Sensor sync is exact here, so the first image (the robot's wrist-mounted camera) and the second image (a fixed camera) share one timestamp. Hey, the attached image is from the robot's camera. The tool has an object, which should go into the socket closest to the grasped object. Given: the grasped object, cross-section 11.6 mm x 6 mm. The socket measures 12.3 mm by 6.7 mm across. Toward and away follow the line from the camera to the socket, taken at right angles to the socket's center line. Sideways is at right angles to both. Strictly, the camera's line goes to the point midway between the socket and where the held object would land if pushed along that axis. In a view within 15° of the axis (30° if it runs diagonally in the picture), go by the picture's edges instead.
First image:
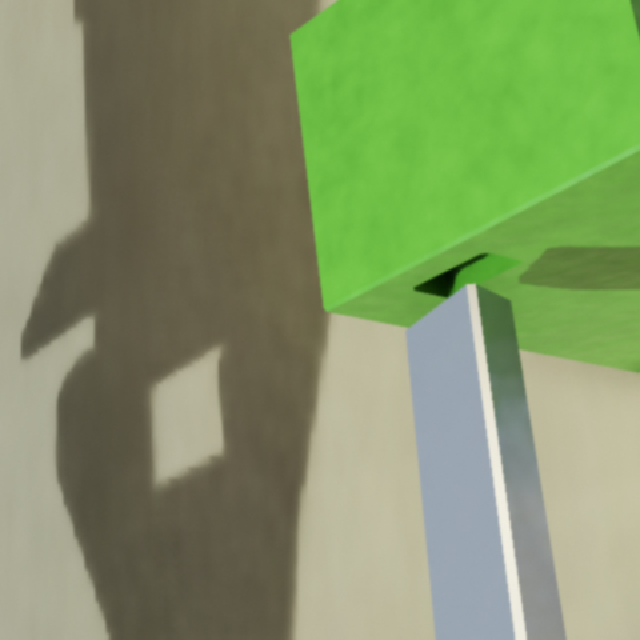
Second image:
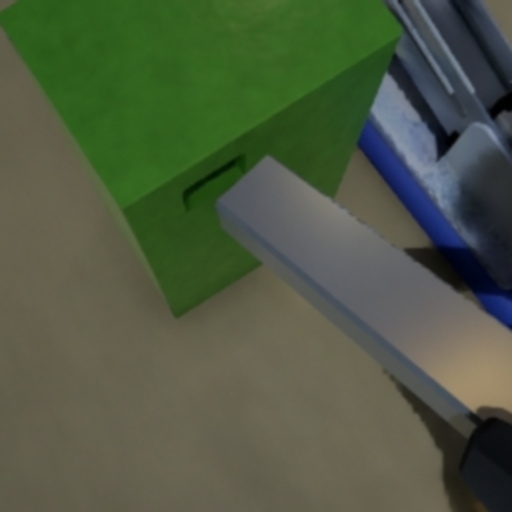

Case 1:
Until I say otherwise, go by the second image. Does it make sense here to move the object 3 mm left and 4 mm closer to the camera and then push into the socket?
Not yet. That move goes the wrong way. Tilt the object's back end 14° left and 11° farther from the camera, pivoting on its leading end. Move the object 3 mm left and 4 mm farther from the camera. Then push it straight in.
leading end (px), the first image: [455, 317]
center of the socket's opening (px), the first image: [466, 275]
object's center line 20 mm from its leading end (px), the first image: [476, 476]
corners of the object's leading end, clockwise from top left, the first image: [401, 333], [470, 281], [510, 300], [441, 351]
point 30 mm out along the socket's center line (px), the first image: [511, 536]
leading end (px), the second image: [245, 191]
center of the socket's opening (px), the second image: [214, 183]
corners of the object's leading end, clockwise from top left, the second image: [213, 203], [271, 151], [274, 180], [221, 228]
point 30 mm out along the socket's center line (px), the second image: [314, 329]
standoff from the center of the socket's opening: 7 mm
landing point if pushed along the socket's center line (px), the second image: [222, 158]
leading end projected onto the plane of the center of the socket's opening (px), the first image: [446, 262]
